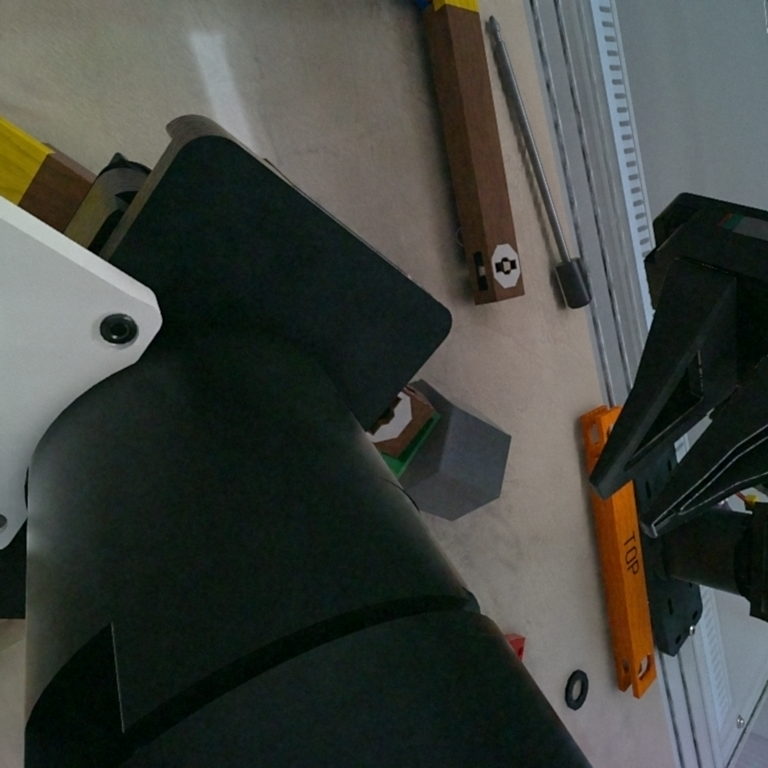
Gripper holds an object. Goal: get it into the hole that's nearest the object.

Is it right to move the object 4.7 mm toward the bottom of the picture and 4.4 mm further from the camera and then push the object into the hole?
Not yet. Tilt the object's tail end 5.9° toward the bottom of the picture and 8.4° nearer to the camera, pivoting on its leading end. Turn it 3.7° anticlockwise, as seen from its tail end. Then make that move, and push it straight in.
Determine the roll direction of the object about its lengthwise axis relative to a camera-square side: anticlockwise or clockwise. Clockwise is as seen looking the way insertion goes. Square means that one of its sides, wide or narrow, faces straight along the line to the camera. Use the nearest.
clockwise
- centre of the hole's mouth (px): (405,436)
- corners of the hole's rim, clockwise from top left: (414,400), (434,419), (397,474), (379,452)
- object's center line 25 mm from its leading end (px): (363,397)
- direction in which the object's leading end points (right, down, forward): [0.75, 0.49, 0.44]
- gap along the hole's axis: 4.0 mm
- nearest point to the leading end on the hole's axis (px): (399,433)
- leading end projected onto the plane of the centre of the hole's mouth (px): (416,429)
